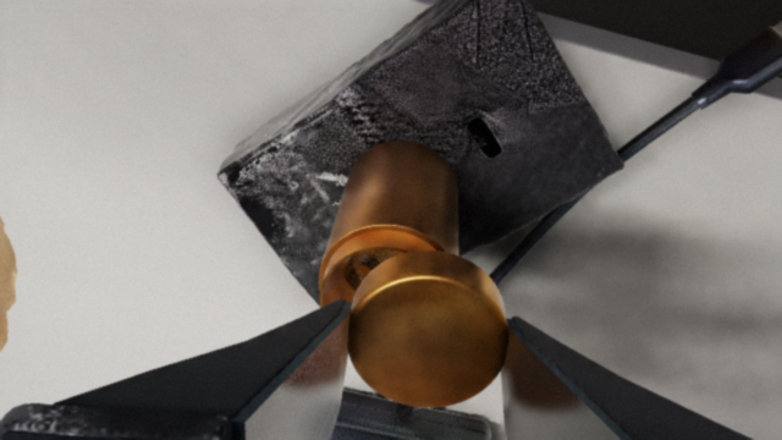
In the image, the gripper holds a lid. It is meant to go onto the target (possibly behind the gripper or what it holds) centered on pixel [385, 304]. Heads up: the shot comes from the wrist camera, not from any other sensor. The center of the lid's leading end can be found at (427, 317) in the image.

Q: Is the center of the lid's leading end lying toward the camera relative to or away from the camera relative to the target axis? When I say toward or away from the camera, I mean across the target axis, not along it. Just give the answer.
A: toward
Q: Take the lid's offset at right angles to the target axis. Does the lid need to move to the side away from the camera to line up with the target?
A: Yes
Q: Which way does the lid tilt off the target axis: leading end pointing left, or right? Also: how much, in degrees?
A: left, 0.9 deg
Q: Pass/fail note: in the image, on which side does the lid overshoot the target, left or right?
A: Right
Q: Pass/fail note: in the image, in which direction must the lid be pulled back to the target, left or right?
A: Left
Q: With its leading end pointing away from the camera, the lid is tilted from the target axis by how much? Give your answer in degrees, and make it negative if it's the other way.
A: 2.9
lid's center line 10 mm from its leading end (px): (427, 344)
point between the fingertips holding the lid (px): (427, 319)
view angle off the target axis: 35.0 deg
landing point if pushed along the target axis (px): (428, 299)
